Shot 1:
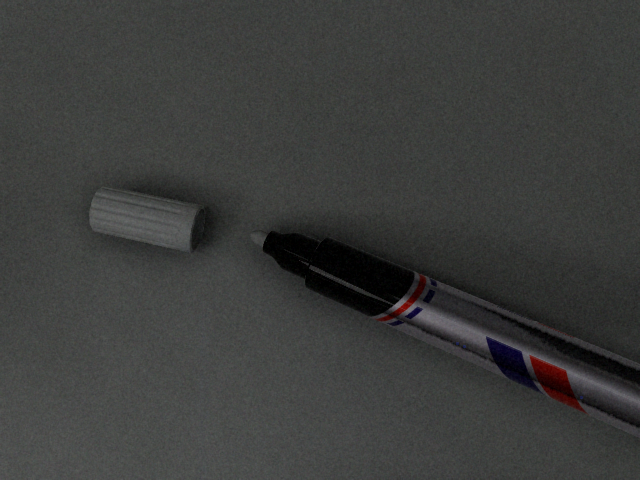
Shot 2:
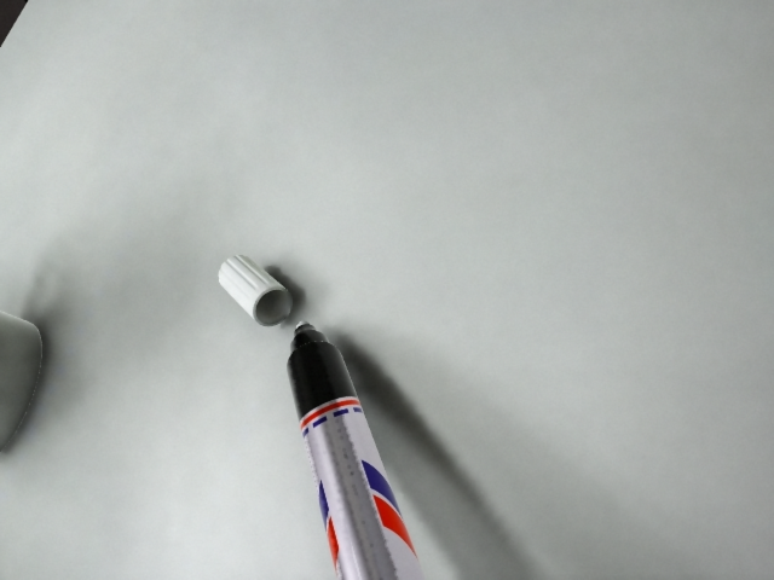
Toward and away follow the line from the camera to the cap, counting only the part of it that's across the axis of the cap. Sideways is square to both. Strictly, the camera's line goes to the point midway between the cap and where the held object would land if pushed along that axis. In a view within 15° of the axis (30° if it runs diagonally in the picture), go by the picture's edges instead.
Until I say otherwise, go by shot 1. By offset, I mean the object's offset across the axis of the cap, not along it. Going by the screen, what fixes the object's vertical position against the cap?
Bring it lower

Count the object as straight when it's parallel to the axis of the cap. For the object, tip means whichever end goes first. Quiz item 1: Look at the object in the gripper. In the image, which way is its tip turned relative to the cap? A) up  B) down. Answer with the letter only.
A

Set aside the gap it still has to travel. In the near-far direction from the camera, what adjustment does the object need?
Move it nearer the camera.

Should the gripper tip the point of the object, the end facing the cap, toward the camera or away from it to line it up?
Toward the camera

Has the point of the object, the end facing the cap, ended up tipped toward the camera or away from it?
Away from it
